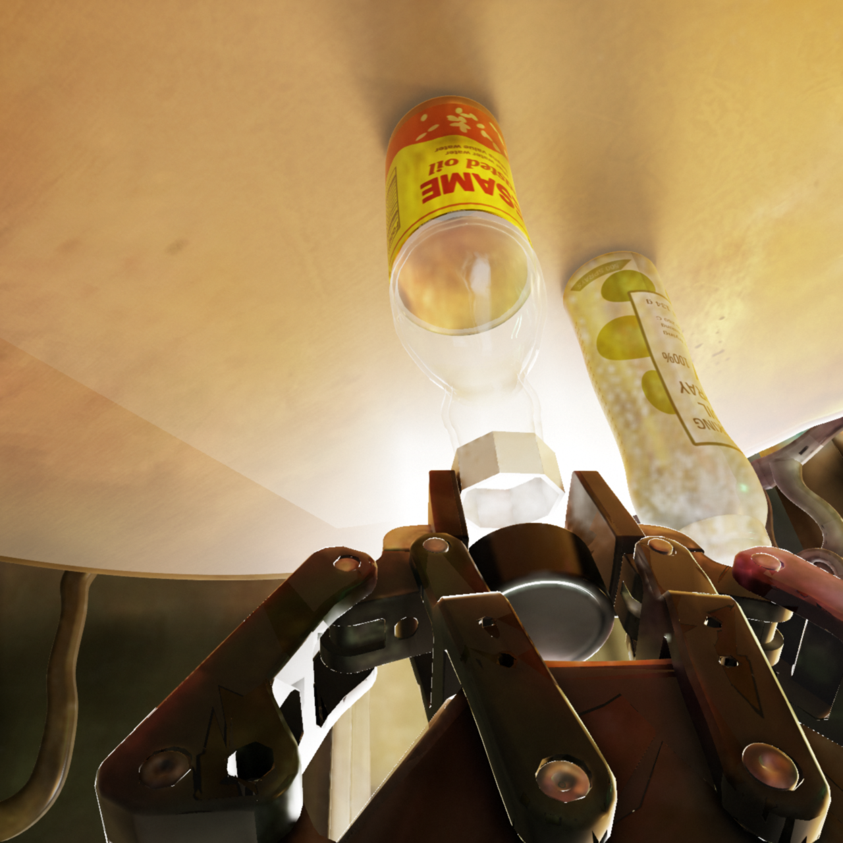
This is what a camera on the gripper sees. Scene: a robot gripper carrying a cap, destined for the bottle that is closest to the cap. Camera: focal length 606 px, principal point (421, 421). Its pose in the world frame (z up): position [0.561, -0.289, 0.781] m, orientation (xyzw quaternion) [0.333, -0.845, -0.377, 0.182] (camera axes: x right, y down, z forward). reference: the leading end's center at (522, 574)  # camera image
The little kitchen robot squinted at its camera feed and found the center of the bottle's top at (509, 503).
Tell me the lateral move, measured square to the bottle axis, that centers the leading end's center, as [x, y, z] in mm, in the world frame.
[0.1, 0.2, 0.0]

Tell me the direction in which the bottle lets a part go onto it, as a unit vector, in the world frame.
[0.00, 0.00, -1.00]

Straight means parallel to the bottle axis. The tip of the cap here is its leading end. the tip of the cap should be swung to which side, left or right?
right

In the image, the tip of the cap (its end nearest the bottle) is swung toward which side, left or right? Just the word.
left

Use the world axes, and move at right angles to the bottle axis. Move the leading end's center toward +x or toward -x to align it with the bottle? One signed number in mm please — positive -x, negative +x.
-0.1

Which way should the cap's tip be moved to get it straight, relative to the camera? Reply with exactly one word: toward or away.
toward
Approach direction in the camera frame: [-0.06, -0.76, 0.65]
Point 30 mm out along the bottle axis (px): (528, 610)
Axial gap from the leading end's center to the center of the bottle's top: 20.8 mm
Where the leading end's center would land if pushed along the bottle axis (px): (509, 503)
